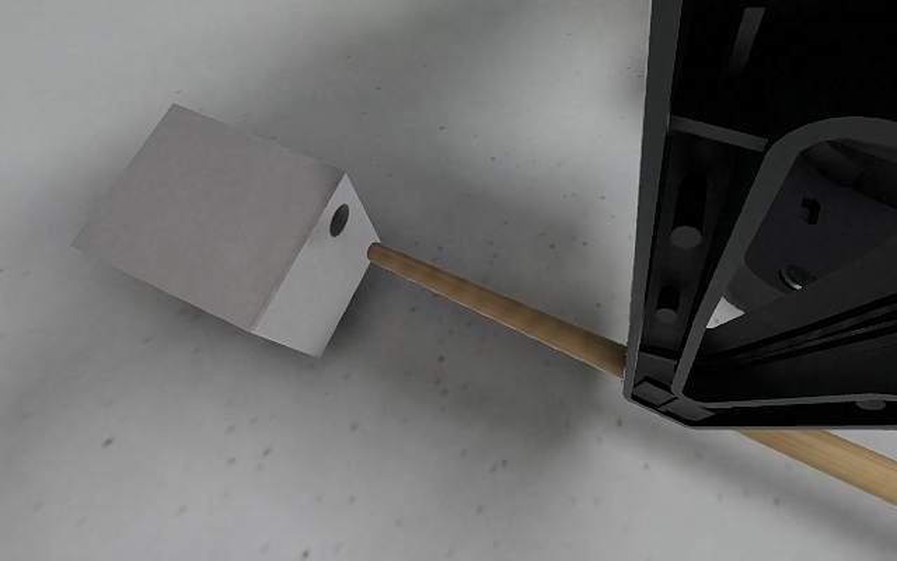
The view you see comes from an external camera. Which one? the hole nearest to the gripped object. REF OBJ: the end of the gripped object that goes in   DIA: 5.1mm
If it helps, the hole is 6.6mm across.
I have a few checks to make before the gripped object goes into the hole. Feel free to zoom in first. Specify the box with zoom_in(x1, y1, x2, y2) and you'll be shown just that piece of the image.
zoom_in(280, 140, 500, 360)
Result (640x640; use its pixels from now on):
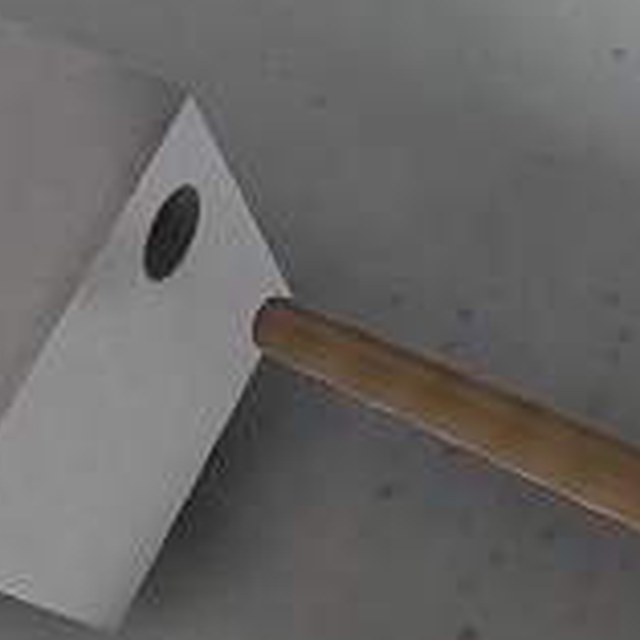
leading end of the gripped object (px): (260, 318)
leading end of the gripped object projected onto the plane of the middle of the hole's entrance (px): (181, 284)
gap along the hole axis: 6.4 mm
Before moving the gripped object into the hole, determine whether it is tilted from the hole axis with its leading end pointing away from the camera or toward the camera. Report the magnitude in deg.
0 degrees
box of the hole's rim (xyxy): [145, 187, 198, 279]
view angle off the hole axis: 66 degrees
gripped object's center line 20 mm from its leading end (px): (516, 431)
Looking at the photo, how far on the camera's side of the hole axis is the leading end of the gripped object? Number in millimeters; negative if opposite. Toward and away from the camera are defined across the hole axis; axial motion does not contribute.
-4.6
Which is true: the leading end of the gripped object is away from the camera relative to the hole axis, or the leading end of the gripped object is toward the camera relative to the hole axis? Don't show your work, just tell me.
away
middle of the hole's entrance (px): (172, 234)
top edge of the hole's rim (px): (191, 188)
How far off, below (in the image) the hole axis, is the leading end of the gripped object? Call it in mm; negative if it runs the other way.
3.0
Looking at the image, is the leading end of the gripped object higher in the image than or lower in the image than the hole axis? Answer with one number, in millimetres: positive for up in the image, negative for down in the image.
-3.0
